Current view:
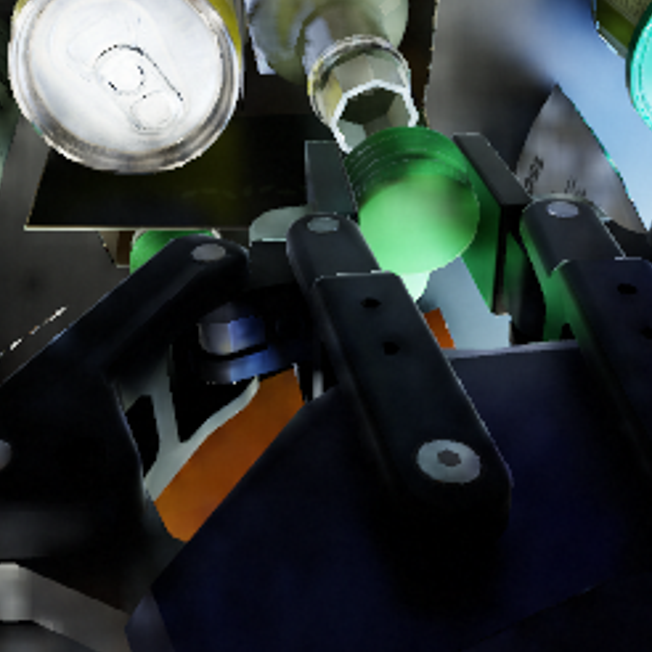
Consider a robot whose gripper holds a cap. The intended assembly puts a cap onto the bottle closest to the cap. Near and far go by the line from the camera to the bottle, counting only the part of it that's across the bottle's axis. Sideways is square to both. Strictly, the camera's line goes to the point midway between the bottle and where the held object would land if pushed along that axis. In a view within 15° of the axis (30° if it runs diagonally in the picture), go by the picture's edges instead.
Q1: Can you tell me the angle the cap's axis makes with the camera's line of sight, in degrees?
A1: 38°

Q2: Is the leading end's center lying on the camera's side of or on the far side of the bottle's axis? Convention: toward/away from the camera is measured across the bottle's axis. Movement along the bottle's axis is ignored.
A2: camera's side

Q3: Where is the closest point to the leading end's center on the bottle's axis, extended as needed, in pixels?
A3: (400,185)

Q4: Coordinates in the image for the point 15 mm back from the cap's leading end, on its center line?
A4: (412,222)

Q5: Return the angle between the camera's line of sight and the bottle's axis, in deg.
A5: 31°

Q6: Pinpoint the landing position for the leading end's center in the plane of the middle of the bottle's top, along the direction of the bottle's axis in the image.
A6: (371,112)

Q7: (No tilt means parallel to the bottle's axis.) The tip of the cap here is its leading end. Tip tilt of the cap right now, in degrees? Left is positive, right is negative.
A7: -4°

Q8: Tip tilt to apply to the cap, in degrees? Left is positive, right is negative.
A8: +4°

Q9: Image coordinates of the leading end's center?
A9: (398,175)

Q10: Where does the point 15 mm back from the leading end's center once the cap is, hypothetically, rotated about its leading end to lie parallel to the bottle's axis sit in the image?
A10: (416,217)
